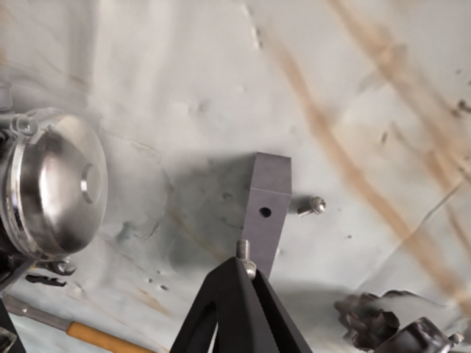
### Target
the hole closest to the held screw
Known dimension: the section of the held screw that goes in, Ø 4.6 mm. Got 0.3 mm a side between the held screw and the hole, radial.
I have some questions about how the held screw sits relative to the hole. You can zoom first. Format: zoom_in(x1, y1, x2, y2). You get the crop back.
zoom_in(170, 180, 280, 290)
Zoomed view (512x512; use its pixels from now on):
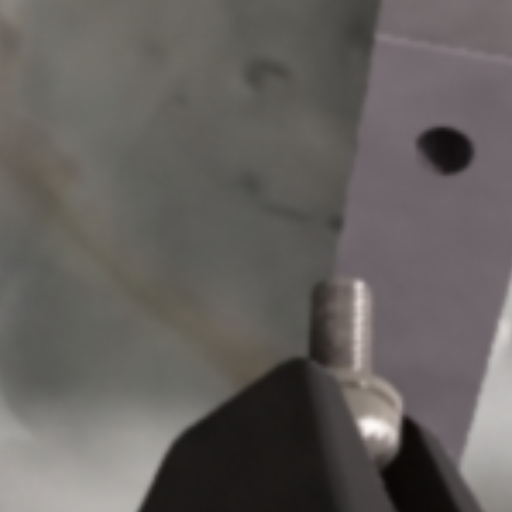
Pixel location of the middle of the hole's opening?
(443, 151)
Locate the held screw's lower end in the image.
(341, 292)
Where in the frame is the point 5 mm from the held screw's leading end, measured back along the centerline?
(340, 346)
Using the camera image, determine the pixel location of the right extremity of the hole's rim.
(474, 155)
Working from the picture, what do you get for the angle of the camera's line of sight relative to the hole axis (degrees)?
38.5°
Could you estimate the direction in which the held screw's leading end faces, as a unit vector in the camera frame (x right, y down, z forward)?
[0.04, -0.63, 0.77]
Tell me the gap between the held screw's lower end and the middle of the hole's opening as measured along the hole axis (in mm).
21 mm
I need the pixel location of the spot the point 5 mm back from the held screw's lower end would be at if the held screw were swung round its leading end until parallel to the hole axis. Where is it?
(333, 340)
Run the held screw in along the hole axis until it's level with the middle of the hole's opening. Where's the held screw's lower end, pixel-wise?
(369, 128)
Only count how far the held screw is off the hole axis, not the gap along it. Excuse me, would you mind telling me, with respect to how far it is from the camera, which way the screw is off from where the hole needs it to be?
Too near the camera
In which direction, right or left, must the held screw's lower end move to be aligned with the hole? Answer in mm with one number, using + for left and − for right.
-7
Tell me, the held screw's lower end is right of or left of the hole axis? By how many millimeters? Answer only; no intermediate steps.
Left, 7 mm
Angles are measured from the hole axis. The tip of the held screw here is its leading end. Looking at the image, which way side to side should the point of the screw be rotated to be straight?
Right
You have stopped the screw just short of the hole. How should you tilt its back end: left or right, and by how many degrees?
Left, 6.3°
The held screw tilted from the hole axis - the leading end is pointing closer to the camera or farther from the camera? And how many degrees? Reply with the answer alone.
Closer, 6.9°
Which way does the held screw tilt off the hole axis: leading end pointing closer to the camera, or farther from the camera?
Closer
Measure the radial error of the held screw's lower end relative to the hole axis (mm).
7 mm
